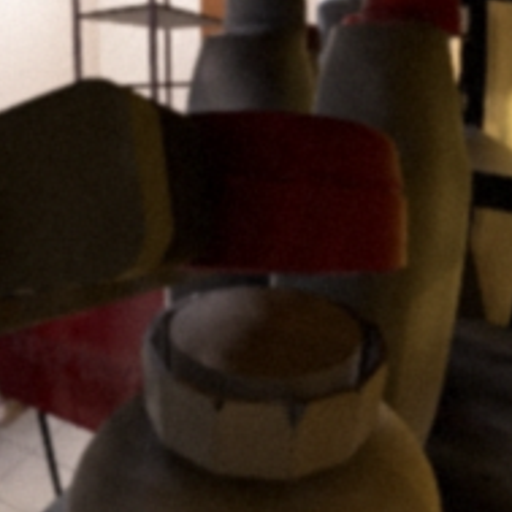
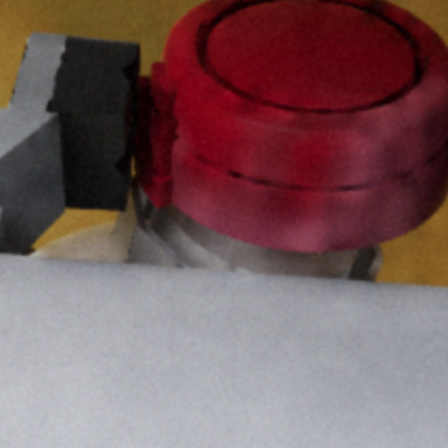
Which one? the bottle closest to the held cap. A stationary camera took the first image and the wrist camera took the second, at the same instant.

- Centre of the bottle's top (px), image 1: [266, 325]
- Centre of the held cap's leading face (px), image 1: [255, 258]
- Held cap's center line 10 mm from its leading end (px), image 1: [257, 192]
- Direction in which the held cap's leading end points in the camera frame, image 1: [-0.02, 0.99, 0.15]
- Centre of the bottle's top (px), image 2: [262, 212]
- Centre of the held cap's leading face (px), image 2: [294, 158]
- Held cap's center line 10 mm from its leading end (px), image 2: [299, 100]
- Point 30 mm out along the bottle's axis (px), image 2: [330, 41]
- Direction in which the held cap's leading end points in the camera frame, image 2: [-0.08, 0.81, 0.58]
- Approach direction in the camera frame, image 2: [-0.33, 0.80, 0.49]
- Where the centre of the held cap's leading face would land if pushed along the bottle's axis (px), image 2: [269, 220]
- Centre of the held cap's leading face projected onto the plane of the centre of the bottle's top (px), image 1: [253, 326]

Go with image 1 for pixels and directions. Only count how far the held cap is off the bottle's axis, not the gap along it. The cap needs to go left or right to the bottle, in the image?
Right

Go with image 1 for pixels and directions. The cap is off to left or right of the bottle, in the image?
Left

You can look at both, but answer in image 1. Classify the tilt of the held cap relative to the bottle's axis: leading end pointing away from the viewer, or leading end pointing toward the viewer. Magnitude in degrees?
Toward, 15.2 degrees

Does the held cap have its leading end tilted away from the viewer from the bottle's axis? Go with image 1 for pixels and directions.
No
